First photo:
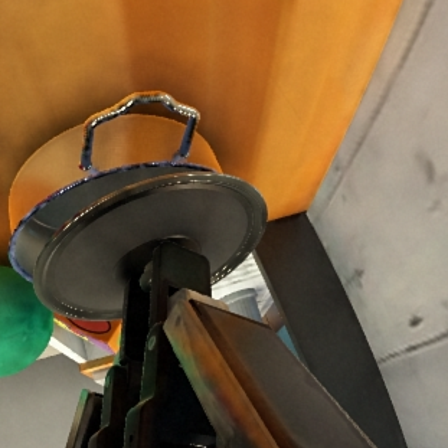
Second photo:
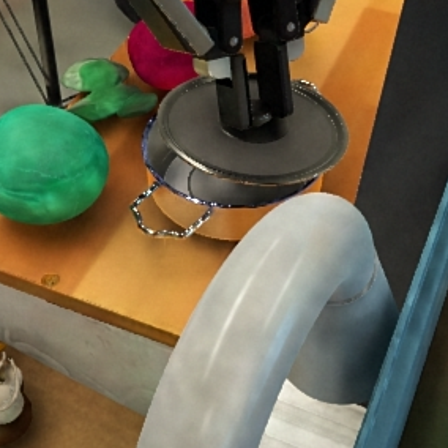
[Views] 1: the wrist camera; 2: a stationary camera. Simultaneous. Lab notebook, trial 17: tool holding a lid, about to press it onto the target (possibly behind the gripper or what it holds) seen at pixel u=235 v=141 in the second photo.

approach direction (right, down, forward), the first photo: [-0.28, -0.88, 0.37]
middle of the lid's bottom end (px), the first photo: (154, 257)
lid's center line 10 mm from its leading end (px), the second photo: (254, 110)

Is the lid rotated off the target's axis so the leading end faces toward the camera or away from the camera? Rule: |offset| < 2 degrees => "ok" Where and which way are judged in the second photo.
toward

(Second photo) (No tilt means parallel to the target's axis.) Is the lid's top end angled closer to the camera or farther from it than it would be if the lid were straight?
It's angled farther from the camera.

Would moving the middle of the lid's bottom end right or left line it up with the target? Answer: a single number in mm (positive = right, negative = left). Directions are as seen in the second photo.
-8.5

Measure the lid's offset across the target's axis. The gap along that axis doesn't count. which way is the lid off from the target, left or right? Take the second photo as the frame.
right
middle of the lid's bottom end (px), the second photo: (252, 126)
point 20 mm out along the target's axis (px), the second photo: (236, 111)
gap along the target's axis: 11.5 mm
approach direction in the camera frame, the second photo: [0.03, 0.73, 0.68]
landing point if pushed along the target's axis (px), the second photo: (251, 143)
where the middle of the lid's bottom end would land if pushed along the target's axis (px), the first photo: (146, 233)
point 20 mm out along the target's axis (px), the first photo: (140, 283)
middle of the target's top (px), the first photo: (127, 240)
